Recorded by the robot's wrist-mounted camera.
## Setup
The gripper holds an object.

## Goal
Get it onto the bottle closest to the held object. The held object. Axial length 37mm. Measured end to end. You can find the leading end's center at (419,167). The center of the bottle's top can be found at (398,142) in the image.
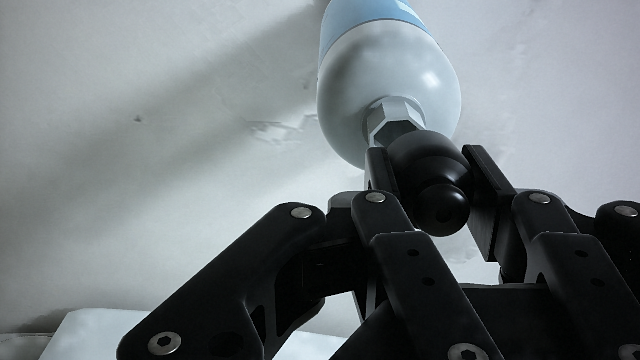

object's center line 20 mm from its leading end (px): (431,191)
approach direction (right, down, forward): [0.02, -0.48, 0.87]
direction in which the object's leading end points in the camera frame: [0.00, -0.38, 0.93]
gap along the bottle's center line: 21.1 mm
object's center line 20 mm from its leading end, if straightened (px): (429,198)
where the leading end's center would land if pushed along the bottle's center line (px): (411,141)
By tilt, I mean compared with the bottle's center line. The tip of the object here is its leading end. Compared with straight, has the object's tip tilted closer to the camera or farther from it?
Farther from the camera.
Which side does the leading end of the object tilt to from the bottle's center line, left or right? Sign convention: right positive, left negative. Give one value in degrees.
-3
